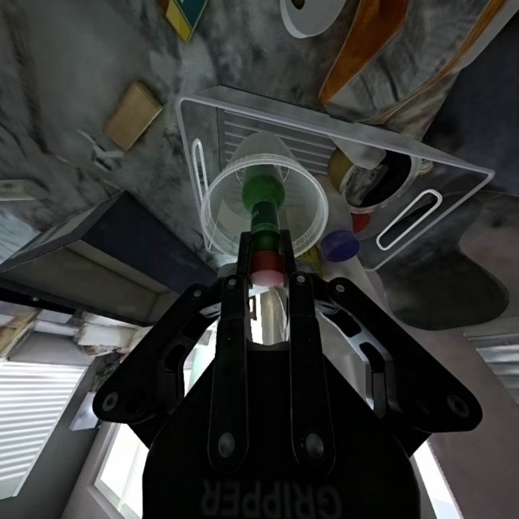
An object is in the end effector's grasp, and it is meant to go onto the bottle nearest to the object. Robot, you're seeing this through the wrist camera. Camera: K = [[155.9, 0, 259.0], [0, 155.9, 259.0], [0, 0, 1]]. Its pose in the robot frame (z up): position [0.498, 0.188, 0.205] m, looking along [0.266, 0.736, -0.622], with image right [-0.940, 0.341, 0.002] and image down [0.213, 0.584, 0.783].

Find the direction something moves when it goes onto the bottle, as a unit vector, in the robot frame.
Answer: [0.00, 0.00, -1.00]
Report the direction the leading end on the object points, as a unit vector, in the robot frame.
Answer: [-0.01, -0.03, -1.00]
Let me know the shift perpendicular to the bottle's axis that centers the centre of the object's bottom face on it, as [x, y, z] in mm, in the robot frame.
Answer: [1.2, 3.6, 0.0]
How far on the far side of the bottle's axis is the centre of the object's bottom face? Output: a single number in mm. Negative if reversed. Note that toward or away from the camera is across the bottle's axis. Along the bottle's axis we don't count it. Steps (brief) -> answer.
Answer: Leading end at (266, 261), bottle at (265, 258)
Gap along the axis ≈ 5.4 mm
Pushed straight on, it lands at (266, 255)
Its miss has a component of 3.3 px closer to the camera
Scale that way ≈ 0.87 px/mm
Offset = 3.3 / 0.87 = 3.8 mm
So: -3.8
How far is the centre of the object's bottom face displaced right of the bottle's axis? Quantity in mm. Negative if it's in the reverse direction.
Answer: 0.1
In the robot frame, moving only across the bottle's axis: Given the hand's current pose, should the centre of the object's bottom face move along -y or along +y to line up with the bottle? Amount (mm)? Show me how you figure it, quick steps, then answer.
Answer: Move right ≈ -0.1 mm, along [-0.96, 0.29, 0.00]
Move farther from the camera ≈ 3.8 mm, along [0.29, 0.96, 0.00]
y: -0.1 × 0.29 + 3.8 × 0.96 = 3.6 mm
So: 3.6 mm +y
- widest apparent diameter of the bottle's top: 27 px
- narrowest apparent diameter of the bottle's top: 17 px
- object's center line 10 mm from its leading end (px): (266, 273)
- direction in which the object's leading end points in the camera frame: [0.00, -0.80, 0.60]
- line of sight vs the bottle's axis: 51 degrees
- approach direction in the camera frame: [0.00, -0.78, 0.62]
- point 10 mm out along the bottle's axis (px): (266, 269)
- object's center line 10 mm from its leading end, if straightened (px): (266, 273)
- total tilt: 2 degrees
